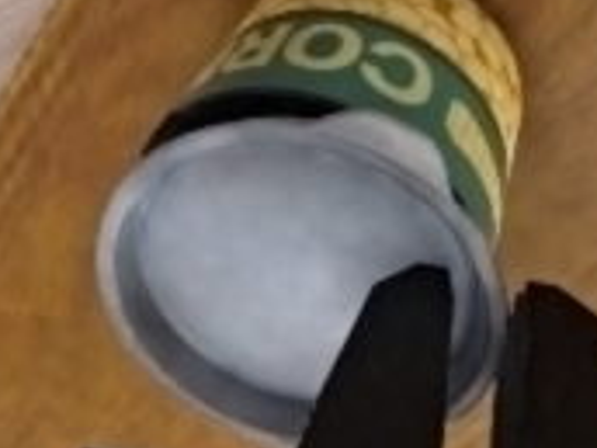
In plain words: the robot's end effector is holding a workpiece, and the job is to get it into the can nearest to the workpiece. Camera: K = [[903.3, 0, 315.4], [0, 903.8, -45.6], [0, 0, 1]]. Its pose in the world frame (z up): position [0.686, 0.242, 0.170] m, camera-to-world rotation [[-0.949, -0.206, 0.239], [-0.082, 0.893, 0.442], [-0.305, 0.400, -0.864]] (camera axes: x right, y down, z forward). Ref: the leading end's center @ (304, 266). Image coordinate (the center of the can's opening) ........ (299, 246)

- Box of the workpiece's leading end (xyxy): [136, 115, 485, 397]
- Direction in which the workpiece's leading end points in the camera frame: [0.20, -0.39, 0.90]
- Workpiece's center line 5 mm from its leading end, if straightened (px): (294, 288)
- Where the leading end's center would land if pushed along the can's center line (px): (316, 241)
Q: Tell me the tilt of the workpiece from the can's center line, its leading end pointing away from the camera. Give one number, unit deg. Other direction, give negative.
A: 3
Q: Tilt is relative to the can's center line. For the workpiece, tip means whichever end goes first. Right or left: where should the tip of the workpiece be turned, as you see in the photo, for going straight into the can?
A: right
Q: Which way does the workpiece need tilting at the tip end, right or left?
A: Right
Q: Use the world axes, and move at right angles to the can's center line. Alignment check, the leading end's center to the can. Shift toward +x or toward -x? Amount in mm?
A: 2.8 mm +x
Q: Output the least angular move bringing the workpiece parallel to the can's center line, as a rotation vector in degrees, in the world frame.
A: [-2, 6, 0]
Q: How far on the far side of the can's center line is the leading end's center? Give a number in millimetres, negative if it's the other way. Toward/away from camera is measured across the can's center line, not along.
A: -2.9
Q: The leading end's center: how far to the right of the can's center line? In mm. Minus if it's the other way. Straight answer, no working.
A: 2.1
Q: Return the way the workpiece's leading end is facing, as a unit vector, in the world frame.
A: [0.10, 0.03, -0.99]
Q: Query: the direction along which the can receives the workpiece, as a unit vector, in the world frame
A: [0.00, 0.00, -1.00]
